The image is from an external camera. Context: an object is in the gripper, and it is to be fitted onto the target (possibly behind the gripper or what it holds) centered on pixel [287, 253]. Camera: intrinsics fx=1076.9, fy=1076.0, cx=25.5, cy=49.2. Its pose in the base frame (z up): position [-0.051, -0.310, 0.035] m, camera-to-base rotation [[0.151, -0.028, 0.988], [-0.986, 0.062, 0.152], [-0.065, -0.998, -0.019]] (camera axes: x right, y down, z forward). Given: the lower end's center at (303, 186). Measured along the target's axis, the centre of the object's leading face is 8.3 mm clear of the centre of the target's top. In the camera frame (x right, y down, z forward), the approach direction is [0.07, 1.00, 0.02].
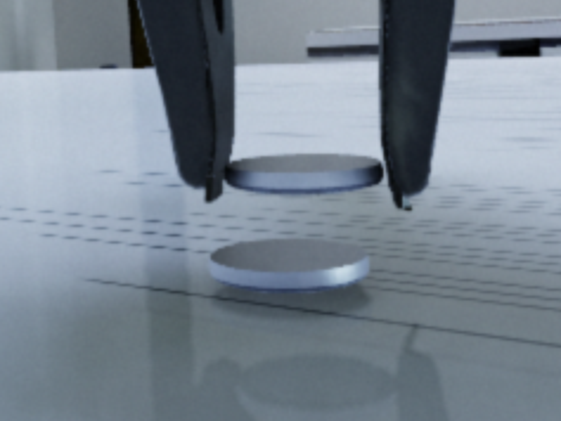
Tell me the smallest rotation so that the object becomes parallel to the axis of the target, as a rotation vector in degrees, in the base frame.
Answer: [-1, -1, 0]
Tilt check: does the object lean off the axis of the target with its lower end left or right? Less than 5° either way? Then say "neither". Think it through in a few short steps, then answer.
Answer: Lower end at (303, 186)
10 mm back along its center line: (299, 109)
If it were straight, that would be at (298, 109)
The difference has a component of 0.7 px right
At about 7.95 px/mm, that's 0.7 / 7.95 = 0.1 mm
Its upper end leans asin(0.1 / 10) = 1° that way, so its lower end points left
Final answer: neither
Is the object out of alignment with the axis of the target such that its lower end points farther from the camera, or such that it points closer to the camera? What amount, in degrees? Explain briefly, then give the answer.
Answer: If it were straight, the object would be seen about 81° from end-on
It's seen about 82° from end-on
Its upper end leans 82 - 81 = 1° farther from the camera, so its lower end points closer to the camera
Final answer: Closer, 1°
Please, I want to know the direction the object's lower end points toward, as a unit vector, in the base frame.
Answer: [-0.01, 0.01, -1.00]
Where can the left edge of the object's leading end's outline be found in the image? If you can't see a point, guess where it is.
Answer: (226, 188)
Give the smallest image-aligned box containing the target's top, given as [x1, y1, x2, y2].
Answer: [210, 237, 368, 271]
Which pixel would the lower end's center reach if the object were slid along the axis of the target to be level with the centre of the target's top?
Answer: (307, 250)
